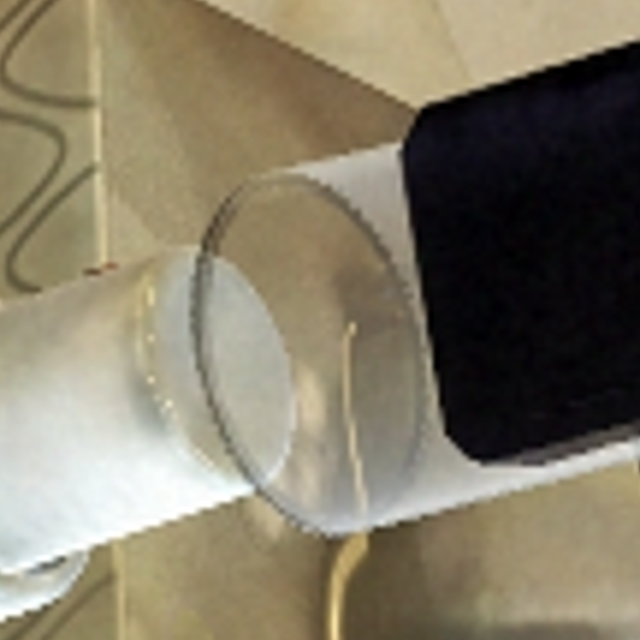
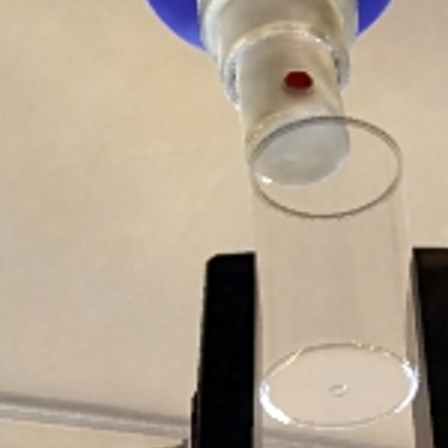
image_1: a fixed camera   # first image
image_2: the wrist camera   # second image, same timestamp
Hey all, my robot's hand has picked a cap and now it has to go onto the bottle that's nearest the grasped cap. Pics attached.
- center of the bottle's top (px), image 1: (223, 364)
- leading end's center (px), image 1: (309, 353)
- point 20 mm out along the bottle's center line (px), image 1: (479, 272)
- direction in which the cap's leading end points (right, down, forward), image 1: [-0.73, 0.19, 0.66]
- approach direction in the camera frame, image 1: [-0.75, 0.28, 0.60]
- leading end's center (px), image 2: (326, 169)
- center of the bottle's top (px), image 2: (298, 151)
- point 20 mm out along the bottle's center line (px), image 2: (310, 250)
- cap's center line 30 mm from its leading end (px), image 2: (335, 343)
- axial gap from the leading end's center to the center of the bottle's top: 3.9 mm
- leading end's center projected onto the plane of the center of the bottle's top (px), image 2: (323, 151)
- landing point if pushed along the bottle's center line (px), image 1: (260, 370)
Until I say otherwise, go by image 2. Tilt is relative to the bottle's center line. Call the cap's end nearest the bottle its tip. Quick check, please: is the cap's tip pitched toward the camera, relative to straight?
Yes
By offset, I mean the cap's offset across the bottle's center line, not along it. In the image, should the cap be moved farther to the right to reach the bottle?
No
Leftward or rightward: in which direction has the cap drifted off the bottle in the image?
Rightward
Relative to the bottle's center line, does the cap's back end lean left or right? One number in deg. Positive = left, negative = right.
+4
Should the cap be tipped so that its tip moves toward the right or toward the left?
Its tip should move toward the left.
